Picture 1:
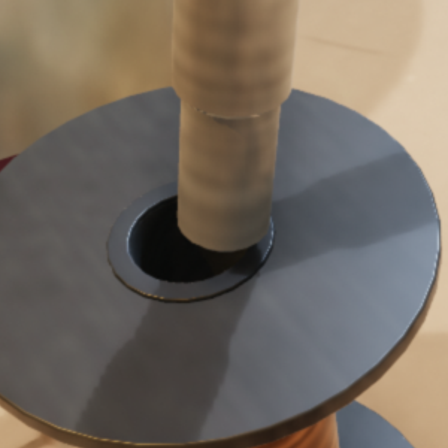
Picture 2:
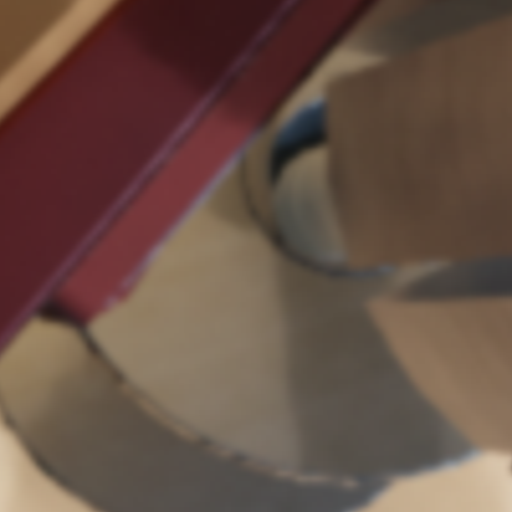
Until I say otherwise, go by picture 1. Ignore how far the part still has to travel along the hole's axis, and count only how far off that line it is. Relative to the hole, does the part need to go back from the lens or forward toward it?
Back from the lens, 3 mm.
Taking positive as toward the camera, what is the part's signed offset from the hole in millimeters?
+3 mm
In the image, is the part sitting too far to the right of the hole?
Yes
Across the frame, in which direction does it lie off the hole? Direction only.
right
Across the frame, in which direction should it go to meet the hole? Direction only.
left
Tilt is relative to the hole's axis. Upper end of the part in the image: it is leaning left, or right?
right
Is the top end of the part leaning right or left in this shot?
Right.
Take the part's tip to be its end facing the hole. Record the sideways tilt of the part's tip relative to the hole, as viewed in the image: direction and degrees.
Left, 11°
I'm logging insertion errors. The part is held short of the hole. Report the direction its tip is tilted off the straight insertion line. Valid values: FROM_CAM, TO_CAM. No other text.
TO_CAM
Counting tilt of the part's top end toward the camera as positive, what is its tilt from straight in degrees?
-3°
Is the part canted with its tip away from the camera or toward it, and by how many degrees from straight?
Tip toward the camera, 3°
